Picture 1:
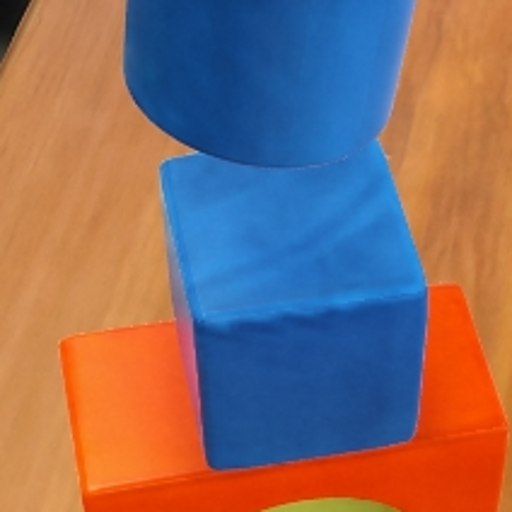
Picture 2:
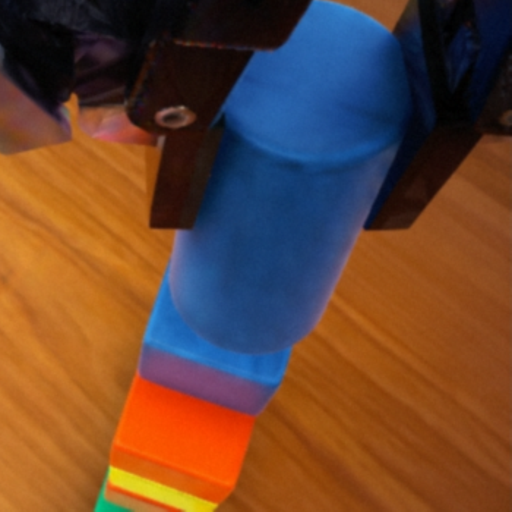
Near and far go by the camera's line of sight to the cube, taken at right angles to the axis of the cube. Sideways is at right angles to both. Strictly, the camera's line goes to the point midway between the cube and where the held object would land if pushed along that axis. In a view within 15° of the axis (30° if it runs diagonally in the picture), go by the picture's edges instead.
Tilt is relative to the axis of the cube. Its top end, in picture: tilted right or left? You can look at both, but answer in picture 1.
right
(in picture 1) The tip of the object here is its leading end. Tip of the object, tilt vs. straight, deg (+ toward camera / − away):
4°
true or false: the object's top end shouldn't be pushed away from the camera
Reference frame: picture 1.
true
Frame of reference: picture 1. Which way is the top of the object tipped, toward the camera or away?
away
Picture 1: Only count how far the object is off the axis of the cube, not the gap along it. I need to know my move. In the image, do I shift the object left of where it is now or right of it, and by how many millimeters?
Right of it, 3 mm
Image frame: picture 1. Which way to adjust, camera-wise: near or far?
Far.
